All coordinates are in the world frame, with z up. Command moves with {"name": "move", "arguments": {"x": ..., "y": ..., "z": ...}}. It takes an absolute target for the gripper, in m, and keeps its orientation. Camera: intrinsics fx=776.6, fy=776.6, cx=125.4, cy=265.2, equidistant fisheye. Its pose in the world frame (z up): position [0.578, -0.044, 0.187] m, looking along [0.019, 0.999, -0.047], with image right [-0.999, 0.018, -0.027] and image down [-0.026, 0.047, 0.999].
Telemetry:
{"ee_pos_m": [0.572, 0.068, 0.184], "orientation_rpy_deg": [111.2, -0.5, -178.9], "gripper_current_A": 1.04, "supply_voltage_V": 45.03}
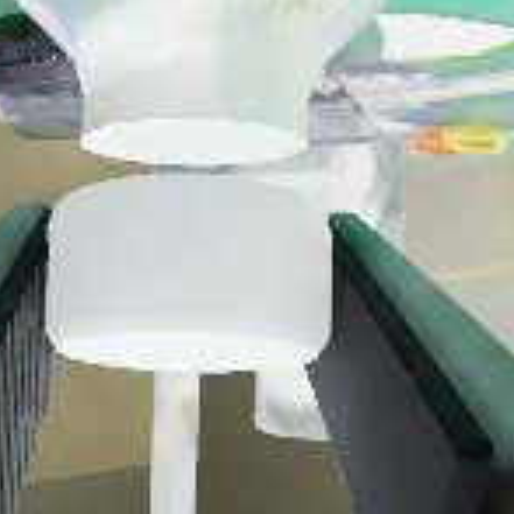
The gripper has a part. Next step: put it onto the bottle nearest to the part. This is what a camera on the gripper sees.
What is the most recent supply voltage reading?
45.03 V
